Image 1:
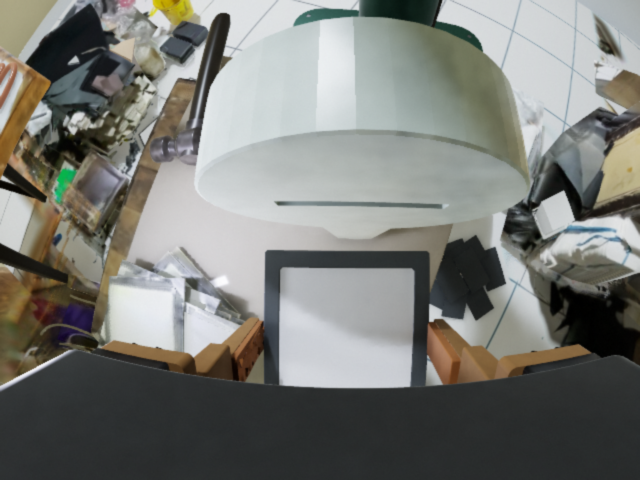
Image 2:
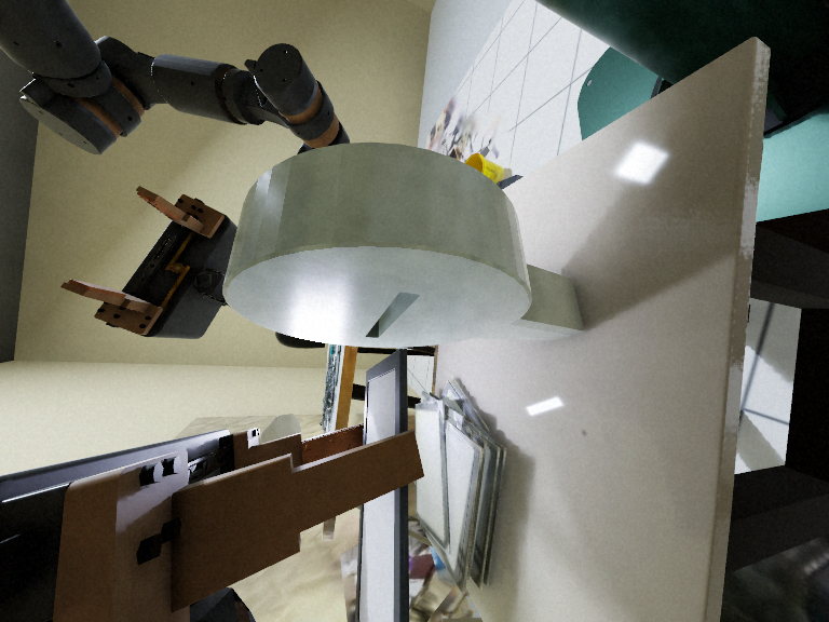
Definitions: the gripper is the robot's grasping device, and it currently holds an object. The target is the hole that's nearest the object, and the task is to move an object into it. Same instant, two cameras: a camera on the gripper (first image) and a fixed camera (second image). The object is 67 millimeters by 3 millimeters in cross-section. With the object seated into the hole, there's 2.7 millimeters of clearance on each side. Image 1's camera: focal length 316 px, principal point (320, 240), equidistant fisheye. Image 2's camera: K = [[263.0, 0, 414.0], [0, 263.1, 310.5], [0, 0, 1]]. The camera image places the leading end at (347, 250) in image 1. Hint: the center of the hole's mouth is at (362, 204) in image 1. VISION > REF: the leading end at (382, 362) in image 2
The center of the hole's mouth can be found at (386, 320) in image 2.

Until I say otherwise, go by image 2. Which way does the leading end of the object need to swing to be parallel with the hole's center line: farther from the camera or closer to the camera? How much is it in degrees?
1° closer
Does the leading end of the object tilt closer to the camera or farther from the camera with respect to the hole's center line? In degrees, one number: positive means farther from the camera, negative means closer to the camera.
1
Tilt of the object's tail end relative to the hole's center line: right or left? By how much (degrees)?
0°
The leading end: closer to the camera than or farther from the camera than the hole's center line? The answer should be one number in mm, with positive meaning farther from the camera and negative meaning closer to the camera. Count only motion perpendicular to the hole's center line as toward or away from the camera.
5.5
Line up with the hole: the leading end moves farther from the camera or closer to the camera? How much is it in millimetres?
5.5 mm closer
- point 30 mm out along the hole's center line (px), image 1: (361, 277)
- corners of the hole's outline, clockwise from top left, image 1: (273, 201), (449, 204), (443, 208), (277, 205)
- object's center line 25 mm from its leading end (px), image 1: (346, 313)
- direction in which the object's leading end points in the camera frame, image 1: [0.02, -0.99, 0.12]
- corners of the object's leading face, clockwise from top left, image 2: (366, 370), (399, 348), (407, 348), (371, 370)
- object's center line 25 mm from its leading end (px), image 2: (380, 417)
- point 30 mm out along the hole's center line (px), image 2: (384, 383)
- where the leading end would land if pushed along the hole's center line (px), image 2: (383, 324)
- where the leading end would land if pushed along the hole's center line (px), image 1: (348, 203)
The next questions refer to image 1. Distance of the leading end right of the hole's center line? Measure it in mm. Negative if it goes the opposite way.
-5.7
